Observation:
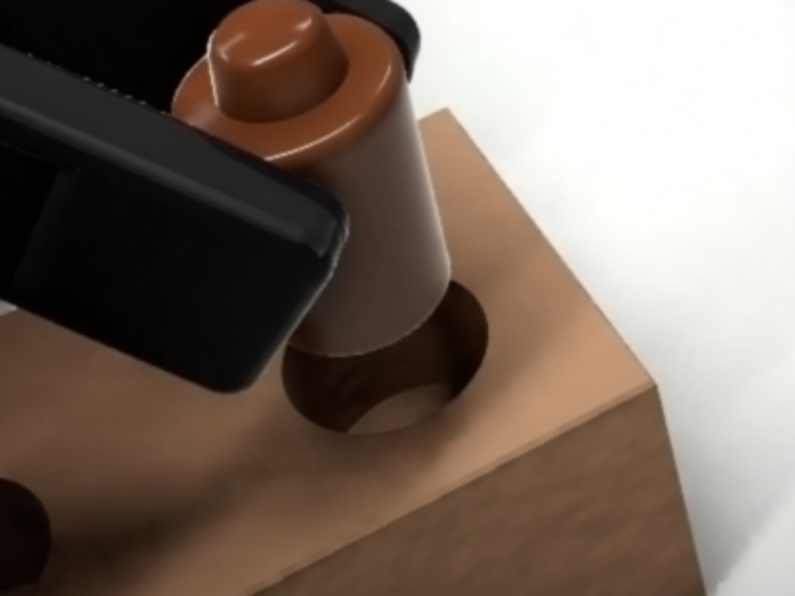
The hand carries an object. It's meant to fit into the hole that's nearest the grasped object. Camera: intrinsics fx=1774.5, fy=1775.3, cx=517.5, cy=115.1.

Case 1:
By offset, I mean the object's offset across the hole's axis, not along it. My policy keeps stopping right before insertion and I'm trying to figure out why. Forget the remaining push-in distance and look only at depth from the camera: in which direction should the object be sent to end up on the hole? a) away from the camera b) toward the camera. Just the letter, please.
a

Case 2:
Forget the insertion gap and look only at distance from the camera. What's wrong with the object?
Too close to the camera.
